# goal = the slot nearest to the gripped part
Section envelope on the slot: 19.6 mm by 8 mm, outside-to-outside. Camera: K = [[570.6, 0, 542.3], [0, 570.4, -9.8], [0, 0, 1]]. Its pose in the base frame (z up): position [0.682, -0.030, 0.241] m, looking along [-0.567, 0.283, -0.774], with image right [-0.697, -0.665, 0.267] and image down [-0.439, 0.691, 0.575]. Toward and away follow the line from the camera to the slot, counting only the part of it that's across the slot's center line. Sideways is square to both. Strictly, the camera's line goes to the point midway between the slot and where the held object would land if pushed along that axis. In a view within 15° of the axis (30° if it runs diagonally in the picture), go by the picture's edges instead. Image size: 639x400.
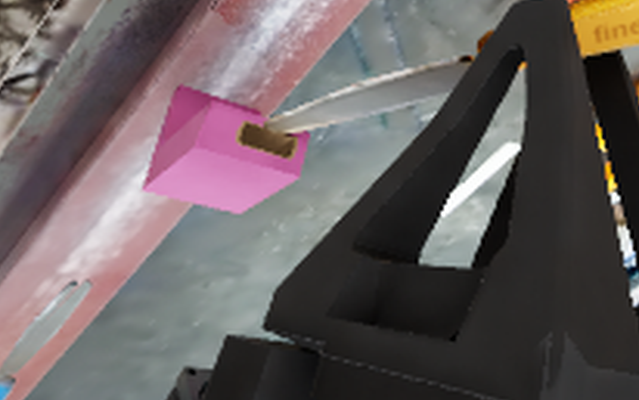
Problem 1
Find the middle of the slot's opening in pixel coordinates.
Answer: (268, 140)
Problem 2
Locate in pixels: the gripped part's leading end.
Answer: (269, 128)
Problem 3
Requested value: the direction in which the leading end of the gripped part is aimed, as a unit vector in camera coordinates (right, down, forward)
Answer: [-0.79, 0.29, 0.54]
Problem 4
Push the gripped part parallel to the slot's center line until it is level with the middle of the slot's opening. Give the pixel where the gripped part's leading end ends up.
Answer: (265, 131)
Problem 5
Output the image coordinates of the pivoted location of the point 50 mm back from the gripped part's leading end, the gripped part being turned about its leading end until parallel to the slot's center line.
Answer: (343, 74)
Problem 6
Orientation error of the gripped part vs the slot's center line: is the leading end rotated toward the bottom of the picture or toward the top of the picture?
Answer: Up
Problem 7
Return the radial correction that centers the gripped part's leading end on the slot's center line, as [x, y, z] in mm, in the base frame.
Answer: [-1.7, 1.0, 3.0]
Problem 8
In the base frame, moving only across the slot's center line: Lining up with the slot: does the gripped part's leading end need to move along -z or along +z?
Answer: +z
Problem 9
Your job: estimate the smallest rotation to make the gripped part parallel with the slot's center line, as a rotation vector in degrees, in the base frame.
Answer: [9, 2, 7]
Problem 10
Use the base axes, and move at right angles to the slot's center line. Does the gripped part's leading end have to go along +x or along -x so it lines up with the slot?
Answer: -x
